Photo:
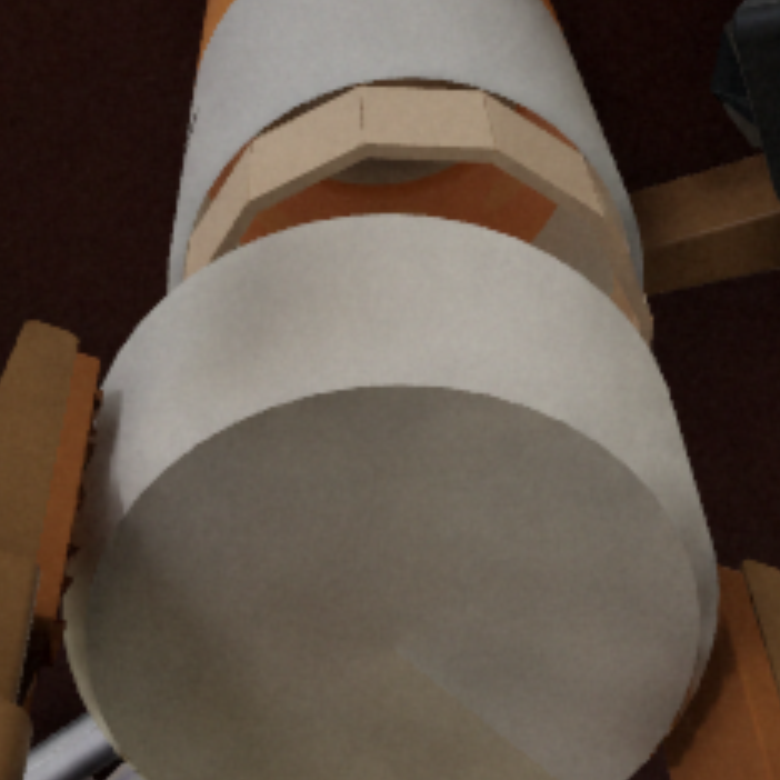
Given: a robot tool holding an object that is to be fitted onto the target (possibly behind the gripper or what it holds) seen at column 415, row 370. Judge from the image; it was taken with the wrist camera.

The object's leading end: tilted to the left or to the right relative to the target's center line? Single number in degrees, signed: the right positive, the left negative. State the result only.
1

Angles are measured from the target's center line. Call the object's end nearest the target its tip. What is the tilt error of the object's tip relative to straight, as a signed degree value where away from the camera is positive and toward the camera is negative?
-5°

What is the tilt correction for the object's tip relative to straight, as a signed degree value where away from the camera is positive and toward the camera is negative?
+5°

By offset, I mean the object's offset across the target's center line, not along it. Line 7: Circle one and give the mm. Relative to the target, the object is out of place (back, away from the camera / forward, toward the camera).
Forward, toward the camera, 2.9 mm

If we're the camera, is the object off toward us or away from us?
toward us

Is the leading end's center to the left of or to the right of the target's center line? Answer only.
left

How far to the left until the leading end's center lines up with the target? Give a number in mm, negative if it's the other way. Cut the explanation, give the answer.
-3.9

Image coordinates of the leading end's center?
(384, 484)

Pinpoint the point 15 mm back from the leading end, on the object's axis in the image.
(389, 586)

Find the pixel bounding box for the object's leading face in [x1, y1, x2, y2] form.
[85, 213, 678, 712]

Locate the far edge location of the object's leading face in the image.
(406, 710)

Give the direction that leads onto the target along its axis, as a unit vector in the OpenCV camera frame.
[-0.04, -0.50, 0.86]

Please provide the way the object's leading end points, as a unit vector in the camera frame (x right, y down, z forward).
[-0.04, -0.57, 0.82]

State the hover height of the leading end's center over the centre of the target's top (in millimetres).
28.3

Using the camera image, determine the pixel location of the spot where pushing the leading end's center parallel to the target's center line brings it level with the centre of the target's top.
(374, 347)

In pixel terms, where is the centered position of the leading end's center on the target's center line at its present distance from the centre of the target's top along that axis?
(431, 509)

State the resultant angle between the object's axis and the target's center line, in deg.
5
